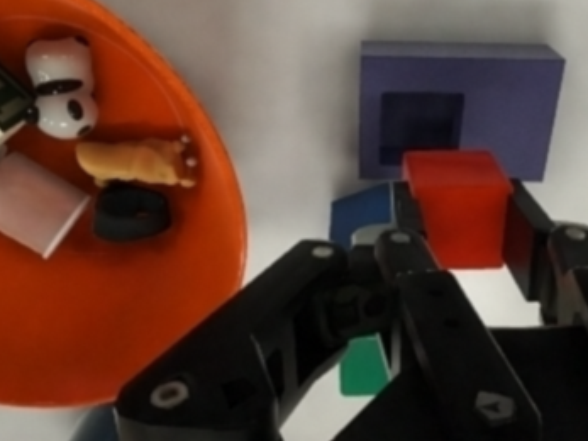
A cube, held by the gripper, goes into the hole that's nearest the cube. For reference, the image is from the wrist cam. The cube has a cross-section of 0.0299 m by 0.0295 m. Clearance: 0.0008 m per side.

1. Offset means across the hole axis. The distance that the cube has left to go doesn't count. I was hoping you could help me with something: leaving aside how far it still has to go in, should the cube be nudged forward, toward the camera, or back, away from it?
forward

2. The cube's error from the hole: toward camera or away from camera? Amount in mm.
Away from camera, 11.7 mm.

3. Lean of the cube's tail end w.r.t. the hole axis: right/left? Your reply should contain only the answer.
right

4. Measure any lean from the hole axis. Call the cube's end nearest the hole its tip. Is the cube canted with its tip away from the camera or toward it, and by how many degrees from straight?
Tip away from the camera, 3.5°

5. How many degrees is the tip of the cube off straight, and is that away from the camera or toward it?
3.5°, away from the camera

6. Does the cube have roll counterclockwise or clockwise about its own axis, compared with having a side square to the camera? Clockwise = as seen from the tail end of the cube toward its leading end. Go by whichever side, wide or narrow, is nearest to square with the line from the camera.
clockwise

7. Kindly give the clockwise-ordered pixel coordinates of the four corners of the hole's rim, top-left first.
[381, 91], [465, 92], [457, 166], [378, 165]

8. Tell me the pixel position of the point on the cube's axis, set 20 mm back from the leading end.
[454, 215]

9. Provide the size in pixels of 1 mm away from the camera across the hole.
2.4

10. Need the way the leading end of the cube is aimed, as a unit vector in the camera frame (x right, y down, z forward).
[-0.03, -0.38, 0.92]

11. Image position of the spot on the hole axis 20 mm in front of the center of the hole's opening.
[425, 152]

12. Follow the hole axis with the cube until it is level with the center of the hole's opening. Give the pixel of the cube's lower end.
[435, 154]

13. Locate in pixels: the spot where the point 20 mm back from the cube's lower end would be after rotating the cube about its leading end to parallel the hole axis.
[452, 219]
